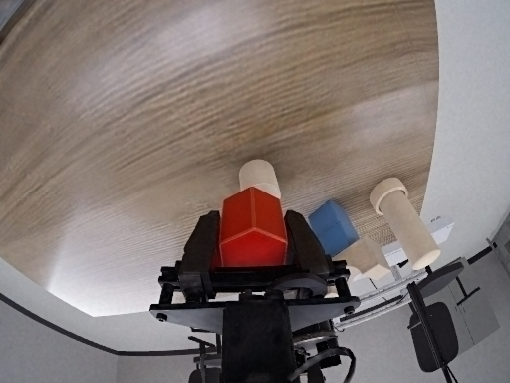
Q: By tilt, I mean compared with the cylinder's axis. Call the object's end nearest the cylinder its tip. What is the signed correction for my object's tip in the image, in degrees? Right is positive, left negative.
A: -3°
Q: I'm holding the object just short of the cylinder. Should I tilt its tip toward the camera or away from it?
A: Toward the camera.
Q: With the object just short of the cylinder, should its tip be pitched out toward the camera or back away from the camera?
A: Out toward the camera
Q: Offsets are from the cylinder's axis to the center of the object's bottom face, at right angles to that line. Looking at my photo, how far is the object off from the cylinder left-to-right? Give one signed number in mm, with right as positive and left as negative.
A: -8 mm
